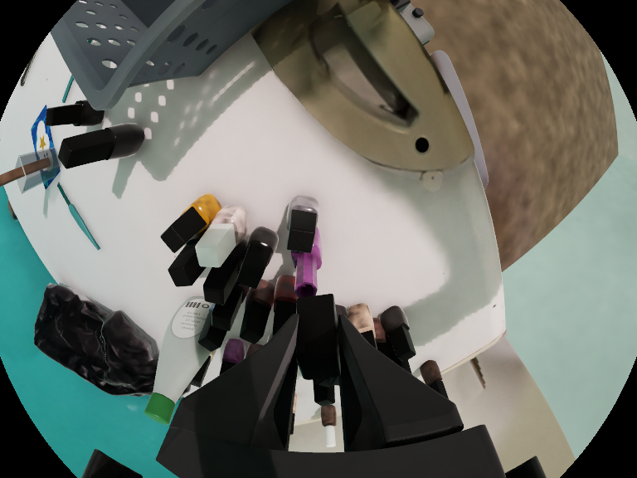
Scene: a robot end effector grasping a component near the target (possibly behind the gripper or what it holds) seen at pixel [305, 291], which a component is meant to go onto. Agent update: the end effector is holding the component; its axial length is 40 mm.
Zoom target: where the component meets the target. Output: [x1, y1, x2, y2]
[230, 210, 400, 380]
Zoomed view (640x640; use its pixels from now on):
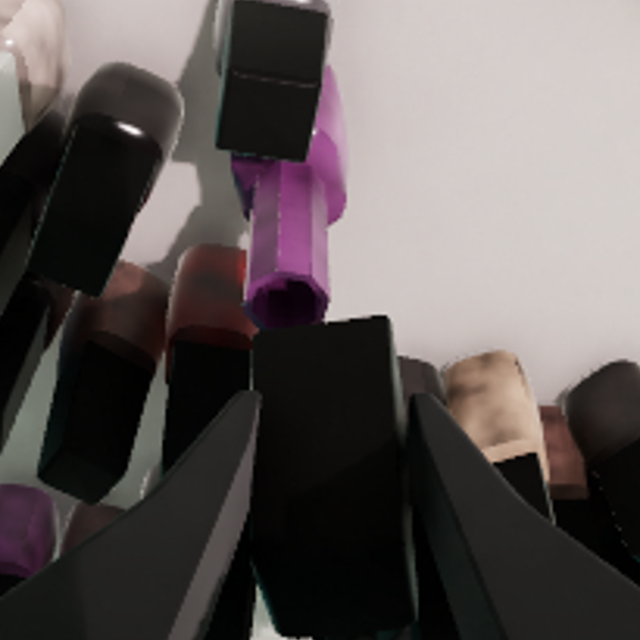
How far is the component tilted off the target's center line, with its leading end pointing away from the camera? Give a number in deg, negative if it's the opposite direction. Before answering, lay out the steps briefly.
If it were straight, the component would be seen about 43° from end-on
It's seen about 39° from end-on
Its back end leans 43 - 39 = 4° nearer to the camera, so its leading end points further from the camera
Final answer: 4
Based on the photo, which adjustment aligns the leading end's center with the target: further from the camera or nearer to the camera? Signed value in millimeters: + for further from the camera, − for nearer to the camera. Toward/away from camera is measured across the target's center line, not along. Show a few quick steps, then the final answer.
Leading end at (330, 377), target at (285, 305)
Gap along the axis ≈ 24.8 mm
Pushed straight on, it lands at (326, 274)
Its miss has a component of 30.2 px nearer to the camera
Scale that way ≈ 4.67 px/mm
Offset = 30.2 / 4.67 = 6.5 mm
Final answer: 6.5
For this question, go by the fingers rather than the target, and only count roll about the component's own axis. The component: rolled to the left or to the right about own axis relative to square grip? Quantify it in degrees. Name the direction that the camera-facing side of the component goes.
10° left
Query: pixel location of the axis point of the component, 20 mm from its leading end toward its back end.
(333, 474)
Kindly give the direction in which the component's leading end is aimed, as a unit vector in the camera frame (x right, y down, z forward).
[-0.02, -0.36, 0.93]
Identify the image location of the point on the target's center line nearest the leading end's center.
(283, 408)
